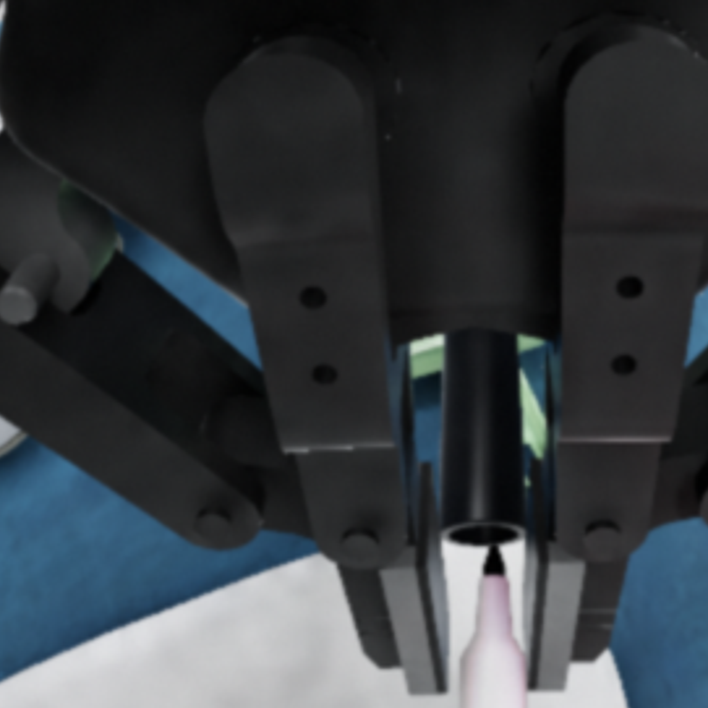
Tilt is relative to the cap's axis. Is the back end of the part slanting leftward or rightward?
It slants leftward.

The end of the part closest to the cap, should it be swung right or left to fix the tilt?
It should be swung left.

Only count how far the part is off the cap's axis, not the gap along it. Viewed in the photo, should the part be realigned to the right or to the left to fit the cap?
Left
